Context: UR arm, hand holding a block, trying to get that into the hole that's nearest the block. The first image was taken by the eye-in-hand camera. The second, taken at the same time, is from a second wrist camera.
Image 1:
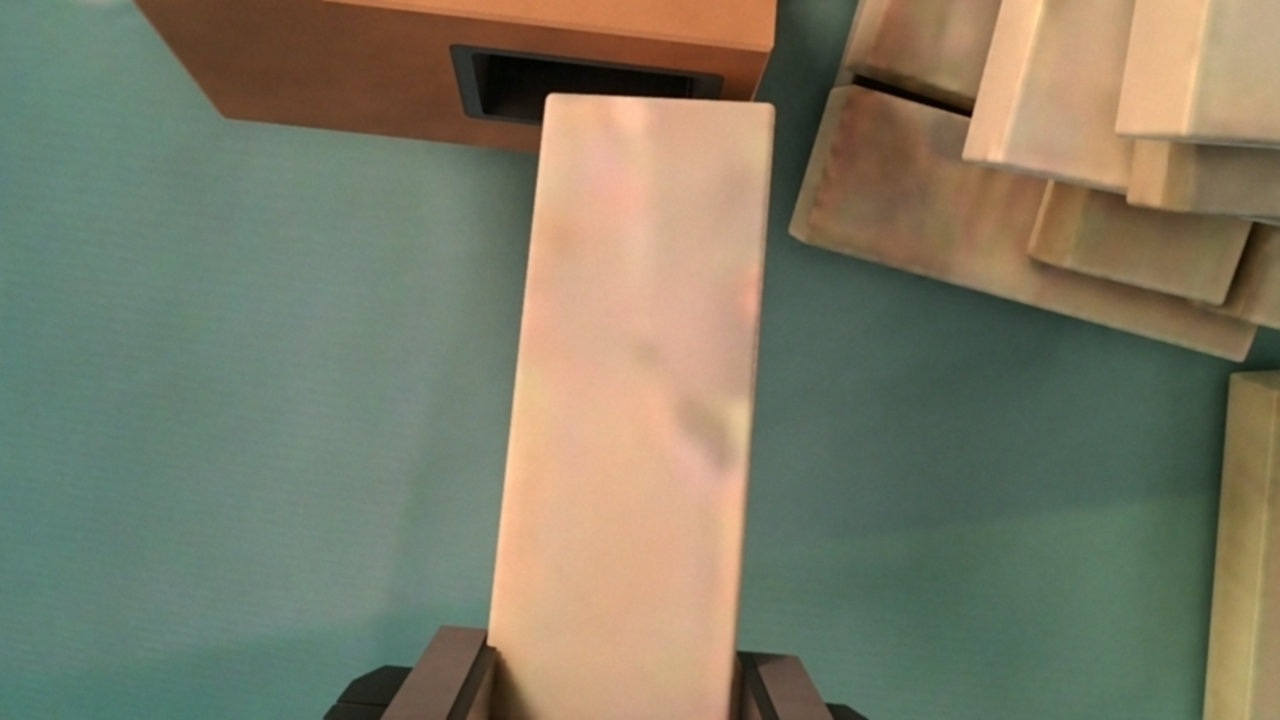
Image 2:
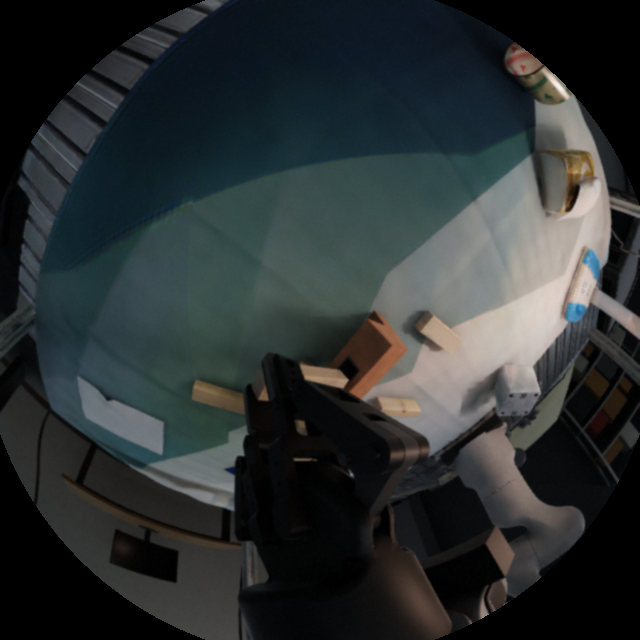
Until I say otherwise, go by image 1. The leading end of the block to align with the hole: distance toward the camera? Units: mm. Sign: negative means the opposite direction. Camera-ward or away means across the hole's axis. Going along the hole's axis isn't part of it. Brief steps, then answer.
Image 1: leading end at [664, 121], hole at [586, 97]
Image 2: leading end at [337, 385], hole at [343, 374]
Let g be the gap along the axis, d the offset away from image 1's camera, and s the offset to the right in image 1
s ≈ 9.3 mm
In image 1 it looks 1.6 mm out along the axis: 0.9 g + 0.44 d - 0.02 s = 1.6
In image 2 it looks 9.7 mm across the axis (down is positive): -0.72 d + 0.7 s = 9.7
Solving: g = 4.2 mm, d = -4.4 mm
So: -4.4
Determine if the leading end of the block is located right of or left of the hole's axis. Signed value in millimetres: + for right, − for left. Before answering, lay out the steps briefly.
Leading end at [664, 121], hole at [586, 97]
Gap along the axis ≈ 4.2 mm
Pushed straight in, it lands at [667, 88]
Its miss has a component of 79.4 px right
Scale that way ≈ 8.58 px/mm
Offset = 79.4 / 8.58 = 9.3 mm
So: 9.3
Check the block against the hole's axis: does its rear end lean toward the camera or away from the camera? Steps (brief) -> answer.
If it were straight, the block would be seen about 65° from end-on
It's seen about 68° from end-on
Its rear end leans 68 - 65 = 3° away from the camera, so its leading end points toward the camera
So: away
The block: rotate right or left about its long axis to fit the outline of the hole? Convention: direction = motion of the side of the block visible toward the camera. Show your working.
Across its leading end, its midline runs from [557, 116] to [773, 127]
Matched to the hole, that would run from [555, 110] to [772, 133]
So it's rolled about 9° left
So: right
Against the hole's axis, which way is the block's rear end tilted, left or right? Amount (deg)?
0°
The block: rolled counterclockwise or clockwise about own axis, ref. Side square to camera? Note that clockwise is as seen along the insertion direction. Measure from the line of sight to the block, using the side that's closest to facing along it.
counterclockwise
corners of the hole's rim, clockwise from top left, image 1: [470, 51], [703, 78], [687, 137], [482, 114]
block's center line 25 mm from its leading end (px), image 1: [644, 337]
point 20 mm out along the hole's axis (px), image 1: [569, 258]
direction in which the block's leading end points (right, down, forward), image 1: [0.09, -0.98, 0.15]
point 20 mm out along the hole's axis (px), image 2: [328, 374]
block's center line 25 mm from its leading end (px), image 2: [316, 384]
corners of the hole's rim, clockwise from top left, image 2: [347, 357], [357, 371], [339, 391], [330, 377]
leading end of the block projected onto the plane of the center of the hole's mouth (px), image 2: [340, 385]
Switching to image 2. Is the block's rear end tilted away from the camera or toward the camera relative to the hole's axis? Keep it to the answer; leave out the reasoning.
away
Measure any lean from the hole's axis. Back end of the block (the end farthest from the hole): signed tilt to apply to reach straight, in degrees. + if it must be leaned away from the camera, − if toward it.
-3°
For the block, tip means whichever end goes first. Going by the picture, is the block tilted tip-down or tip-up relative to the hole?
tip-down
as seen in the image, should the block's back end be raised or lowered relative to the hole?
it should be lowered.
